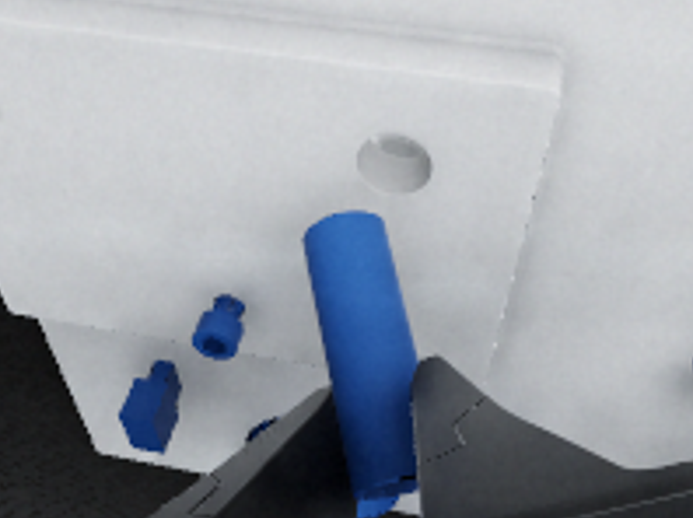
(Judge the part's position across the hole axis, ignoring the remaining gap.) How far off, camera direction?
8.0 mm too close to the camera.

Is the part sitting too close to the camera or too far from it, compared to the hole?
Too close

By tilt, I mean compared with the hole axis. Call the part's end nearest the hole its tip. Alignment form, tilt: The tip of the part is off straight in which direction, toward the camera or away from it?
The tip is off straight by 14° toward the camera.

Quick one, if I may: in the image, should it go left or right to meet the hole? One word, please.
right

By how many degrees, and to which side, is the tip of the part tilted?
25° to the left

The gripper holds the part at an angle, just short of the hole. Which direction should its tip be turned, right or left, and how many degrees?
Right, 25 degrees
